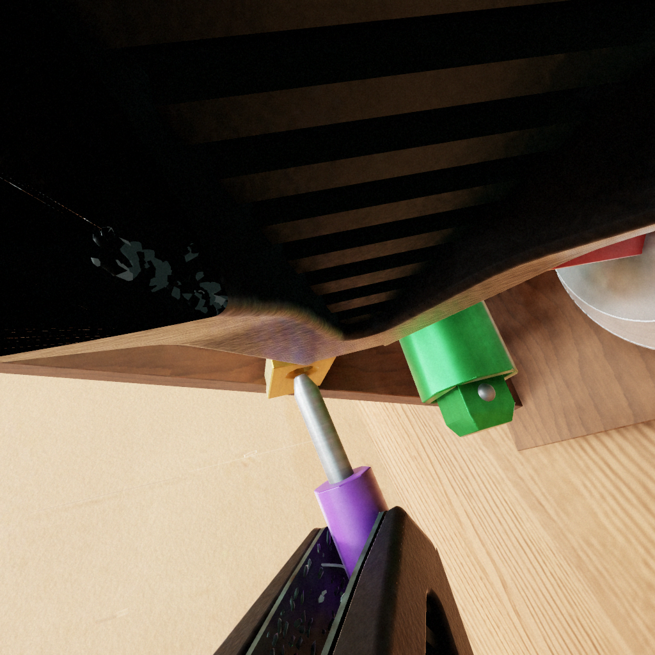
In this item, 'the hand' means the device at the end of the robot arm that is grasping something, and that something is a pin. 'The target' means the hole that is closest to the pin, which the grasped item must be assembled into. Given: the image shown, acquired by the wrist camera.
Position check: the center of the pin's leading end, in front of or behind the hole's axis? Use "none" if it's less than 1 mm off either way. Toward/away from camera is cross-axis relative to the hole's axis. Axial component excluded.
In front
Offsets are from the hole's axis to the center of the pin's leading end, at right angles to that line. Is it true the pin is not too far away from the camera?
Yes
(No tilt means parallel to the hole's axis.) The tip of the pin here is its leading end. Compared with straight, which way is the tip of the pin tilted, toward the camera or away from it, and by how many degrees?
Toward the camera, 10°
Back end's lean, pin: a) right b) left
a
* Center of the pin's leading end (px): (299, 375)
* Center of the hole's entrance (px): (302, 372)
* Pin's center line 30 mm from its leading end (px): (350, 500)
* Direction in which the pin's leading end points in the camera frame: [-0.39, -0.90, 0.18]
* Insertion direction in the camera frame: [-0.27, -0.89, 0.37]
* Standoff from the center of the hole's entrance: 2.6 mm
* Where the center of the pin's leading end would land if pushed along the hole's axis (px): (296, 365)
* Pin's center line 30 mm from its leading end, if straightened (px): (334, 509)
